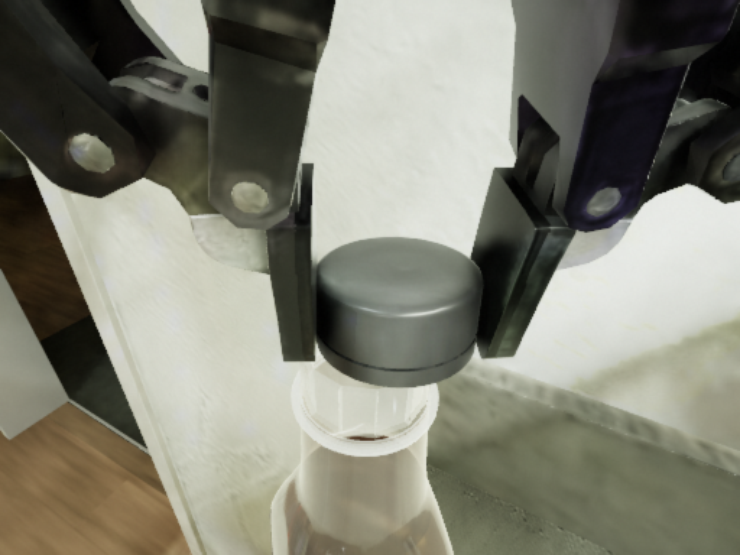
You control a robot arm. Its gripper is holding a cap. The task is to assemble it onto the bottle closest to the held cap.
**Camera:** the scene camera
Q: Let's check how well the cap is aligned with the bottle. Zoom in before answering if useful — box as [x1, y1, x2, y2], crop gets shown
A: [250, 160, 590, 500]
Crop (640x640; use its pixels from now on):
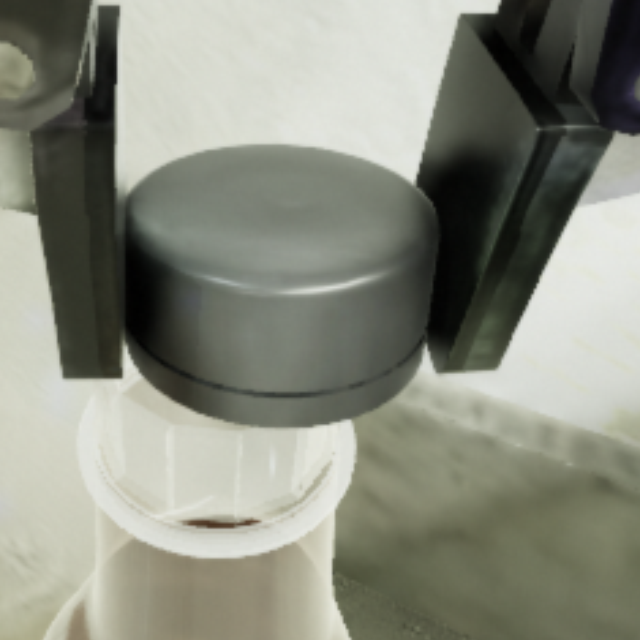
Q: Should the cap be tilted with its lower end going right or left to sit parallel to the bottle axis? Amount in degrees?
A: 0 degrees
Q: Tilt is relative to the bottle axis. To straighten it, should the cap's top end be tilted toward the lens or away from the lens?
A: Toward the lens, 5 degrees.
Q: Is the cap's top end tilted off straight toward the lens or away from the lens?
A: Away from the lens, 5 degrees.
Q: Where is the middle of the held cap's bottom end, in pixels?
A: x=273, y=326
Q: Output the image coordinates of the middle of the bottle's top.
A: x=220, y=342
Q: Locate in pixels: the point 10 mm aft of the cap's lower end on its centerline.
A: x=277, y=258
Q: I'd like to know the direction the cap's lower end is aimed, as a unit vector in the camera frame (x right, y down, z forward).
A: [-0.03, 0.90, 0.44]
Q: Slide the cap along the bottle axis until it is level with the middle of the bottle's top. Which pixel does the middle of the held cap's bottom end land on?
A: x=271, y=346
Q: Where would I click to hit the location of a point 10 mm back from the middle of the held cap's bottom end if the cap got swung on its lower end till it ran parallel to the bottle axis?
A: x=278, y=262
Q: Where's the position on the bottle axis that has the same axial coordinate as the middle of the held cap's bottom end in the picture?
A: x=220, y=322
